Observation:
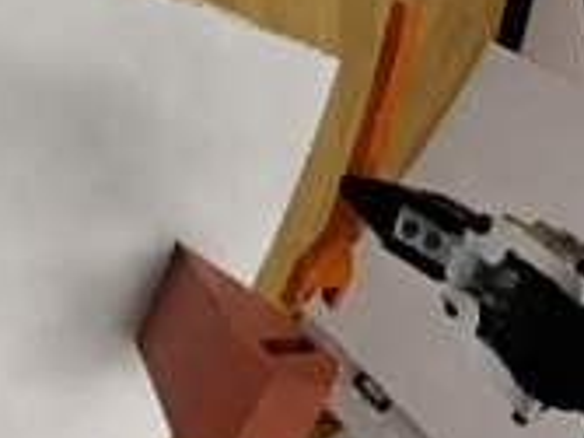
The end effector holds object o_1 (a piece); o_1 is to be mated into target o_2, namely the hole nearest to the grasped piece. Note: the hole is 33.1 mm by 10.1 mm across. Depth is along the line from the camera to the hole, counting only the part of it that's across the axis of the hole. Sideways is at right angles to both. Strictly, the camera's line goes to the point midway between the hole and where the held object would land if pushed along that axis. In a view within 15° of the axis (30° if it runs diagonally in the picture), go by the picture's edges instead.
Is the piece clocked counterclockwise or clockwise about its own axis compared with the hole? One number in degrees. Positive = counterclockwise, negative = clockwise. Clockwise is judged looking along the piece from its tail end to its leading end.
-5

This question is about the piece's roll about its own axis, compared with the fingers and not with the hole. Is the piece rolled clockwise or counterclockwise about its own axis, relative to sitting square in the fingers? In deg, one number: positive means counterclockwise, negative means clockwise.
-3

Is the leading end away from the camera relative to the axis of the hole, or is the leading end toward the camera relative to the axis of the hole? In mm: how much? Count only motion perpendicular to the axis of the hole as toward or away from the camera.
Unclear from this view: probably between 3.0 mm toward and 13.0 mm away. I'd look again from closer, or from another side.
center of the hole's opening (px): (288, 346)
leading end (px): (308, 305)
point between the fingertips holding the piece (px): (346, 177)
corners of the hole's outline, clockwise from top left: (257, 340), (303, 336), (318, 351), (272, 356)
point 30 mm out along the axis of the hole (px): (321, 276)
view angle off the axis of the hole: 68°
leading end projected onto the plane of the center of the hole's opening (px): (289, 346)
